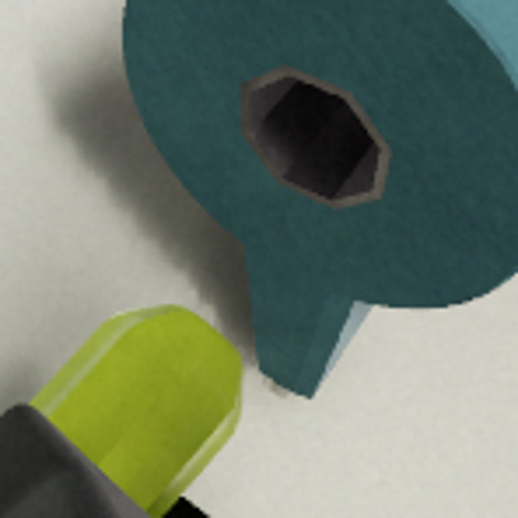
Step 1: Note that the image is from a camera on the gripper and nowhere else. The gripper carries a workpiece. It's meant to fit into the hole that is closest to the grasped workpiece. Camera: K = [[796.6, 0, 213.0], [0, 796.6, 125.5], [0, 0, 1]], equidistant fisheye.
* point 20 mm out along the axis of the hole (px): (228, 242)
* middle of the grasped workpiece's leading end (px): (208, 332)
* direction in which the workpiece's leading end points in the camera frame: [0.64, -0.69, 0.35]
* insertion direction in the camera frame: [0.56, -0.59, 0.58]
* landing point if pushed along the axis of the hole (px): (335, 168)
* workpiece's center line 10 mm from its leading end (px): (151, 398)

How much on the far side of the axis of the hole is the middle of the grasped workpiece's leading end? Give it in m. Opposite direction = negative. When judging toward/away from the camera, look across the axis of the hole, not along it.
0.0013

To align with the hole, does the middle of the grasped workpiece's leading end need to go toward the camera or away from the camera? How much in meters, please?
toward, 0.0013 m
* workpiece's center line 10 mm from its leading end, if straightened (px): (156, 397)

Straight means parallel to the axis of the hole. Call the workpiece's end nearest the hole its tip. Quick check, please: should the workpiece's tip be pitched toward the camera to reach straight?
No

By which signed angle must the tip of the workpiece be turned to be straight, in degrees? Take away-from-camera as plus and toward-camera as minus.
+15°
